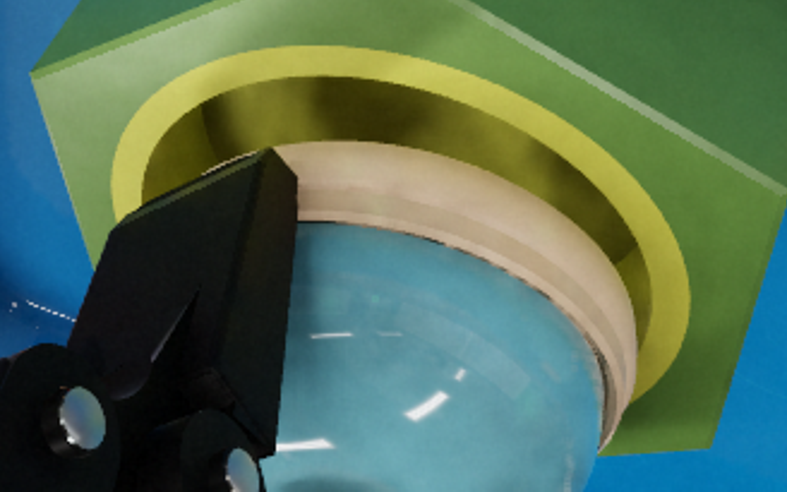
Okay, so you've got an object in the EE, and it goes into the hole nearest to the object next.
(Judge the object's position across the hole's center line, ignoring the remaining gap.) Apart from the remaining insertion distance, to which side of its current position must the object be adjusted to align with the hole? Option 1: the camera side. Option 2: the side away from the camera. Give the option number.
1
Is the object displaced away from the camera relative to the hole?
Yes
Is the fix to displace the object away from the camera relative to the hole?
No
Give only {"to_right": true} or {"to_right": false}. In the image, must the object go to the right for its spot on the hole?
{"to_right": false}
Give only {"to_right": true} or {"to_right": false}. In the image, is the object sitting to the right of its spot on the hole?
{"to_right": true}
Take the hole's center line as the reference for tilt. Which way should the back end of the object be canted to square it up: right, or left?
It should be canted left.
